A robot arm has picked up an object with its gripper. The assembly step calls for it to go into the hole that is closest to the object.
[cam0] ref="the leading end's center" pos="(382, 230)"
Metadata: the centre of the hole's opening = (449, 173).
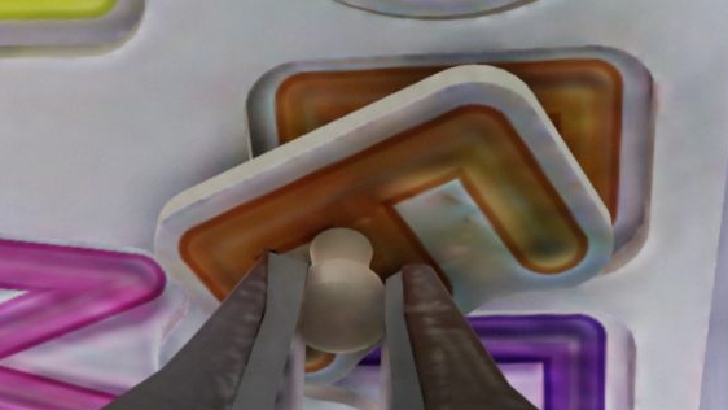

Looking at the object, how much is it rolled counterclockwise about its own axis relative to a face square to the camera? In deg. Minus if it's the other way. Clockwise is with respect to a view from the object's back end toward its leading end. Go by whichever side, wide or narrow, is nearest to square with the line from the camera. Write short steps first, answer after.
Across its leading end, its midline runs from (213, 302) to (571, 149)
Square to the camera, that would run from (177, 225) to (591, 234)
So it's rolled about 31° counterclockwise
Answer: 31
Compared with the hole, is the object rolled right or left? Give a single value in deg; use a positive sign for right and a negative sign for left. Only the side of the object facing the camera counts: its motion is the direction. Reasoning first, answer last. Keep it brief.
Across its leading end, its midline runs from (213, 302) to (571, 149)
Matched to the hole, that would run from (178, 237) to (592, 222)
So it's rolled about 27° left
Answer: -27
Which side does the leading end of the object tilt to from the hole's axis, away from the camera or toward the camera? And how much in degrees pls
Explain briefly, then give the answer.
If it were straight, the object would be seen about 36° from end-on
It's seen about 42° from end-on
Its back end leans 42 - 36 = 6° away from the camera, so its leading end points toward the camera
Answer: Toward, 6°
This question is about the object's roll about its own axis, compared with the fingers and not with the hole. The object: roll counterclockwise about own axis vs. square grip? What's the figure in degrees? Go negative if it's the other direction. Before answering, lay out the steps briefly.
Across its leading end, its midline runs from (213, 302) to (571, 149)
Square in the fingers, that would run from (176, 218) to (590, 242)
So it's rolled about 34° counterclockwise
Answer: 34
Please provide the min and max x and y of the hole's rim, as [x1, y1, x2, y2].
[243, 47, 657, 289]
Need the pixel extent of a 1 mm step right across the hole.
8.8
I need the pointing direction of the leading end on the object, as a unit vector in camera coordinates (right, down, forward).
[0.05, -0.62, 0.79]
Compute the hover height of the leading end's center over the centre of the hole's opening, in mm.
10.8 mm
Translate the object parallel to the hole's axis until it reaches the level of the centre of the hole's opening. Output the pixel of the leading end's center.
(382, 173)
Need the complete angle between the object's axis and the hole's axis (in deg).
6°
